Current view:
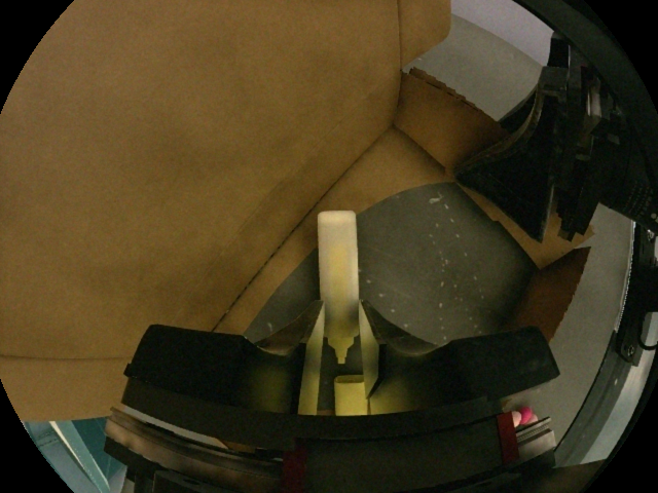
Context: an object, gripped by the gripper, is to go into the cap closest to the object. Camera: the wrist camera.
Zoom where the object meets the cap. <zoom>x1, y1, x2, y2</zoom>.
<zoom>290, 320, 400, 430</zoom>
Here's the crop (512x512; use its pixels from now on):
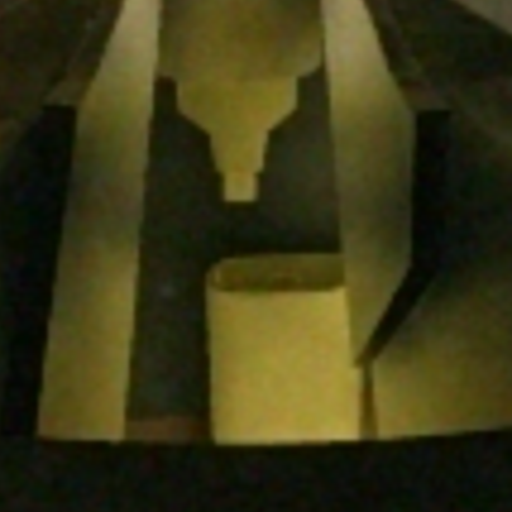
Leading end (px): (239, 198)
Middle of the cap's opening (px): (284, 273)
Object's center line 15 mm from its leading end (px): (237, 108)
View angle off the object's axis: 59°
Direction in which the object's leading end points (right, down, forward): [0.04, 1.00, 0.06]
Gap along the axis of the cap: 15.3 mm
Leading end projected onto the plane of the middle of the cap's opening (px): (242, 291)
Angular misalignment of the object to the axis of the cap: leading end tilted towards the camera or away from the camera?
Away
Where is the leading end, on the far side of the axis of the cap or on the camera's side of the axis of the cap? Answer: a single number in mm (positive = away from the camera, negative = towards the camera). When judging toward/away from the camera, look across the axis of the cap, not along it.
-6.5
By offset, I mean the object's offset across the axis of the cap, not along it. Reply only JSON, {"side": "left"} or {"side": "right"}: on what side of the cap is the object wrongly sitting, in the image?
{"side": "left"}
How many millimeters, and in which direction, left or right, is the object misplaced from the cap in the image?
6.3 mm, left
